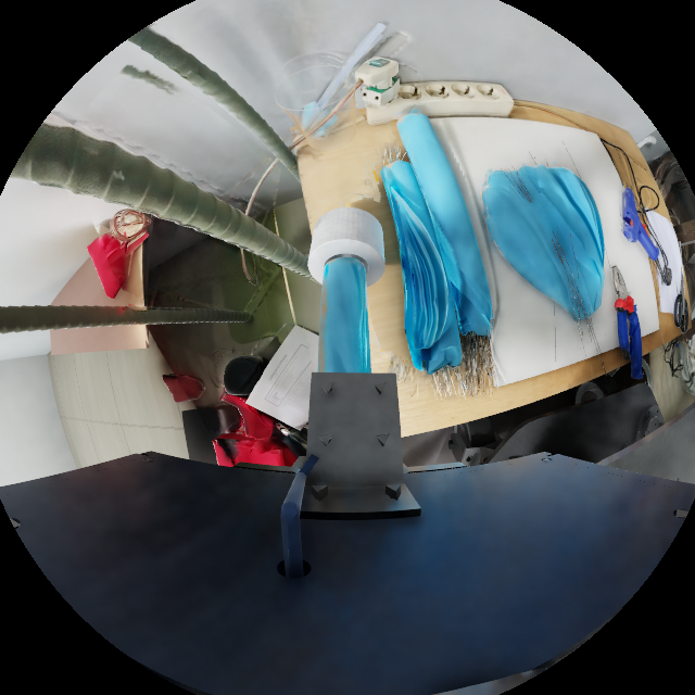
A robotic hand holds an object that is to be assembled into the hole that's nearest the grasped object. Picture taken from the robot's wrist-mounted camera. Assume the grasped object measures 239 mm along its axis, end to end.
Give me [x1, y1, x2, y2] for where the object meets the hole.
[230, 230, 420, 420]
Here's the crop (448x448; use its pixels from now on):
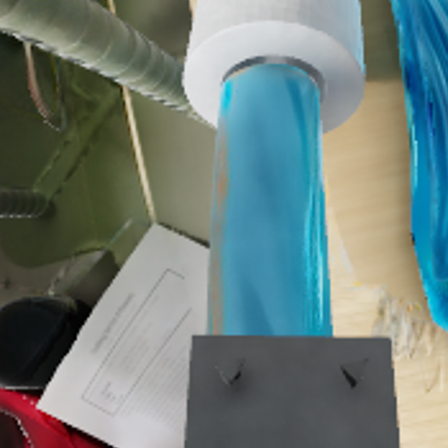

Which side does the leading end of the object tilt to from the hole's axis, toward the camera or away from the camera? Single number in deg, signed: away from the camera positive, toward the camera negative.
-1.2

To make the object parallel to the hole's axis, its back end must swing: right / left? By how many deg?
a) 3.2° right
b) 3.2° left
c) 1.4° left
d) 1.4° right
b
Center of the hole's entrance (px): (273, 89)
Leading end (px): (269, 91)
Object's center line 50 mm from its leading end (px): (270, 202)
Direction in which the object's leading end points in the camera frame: [-0.01, -0.92, 0.39]
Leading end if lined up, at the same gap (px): (273, 91)
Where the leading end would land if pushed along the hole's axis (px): (269, 89)
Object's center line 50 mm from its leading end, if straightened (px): (262, 200)
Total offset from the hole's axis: 1.6 mm
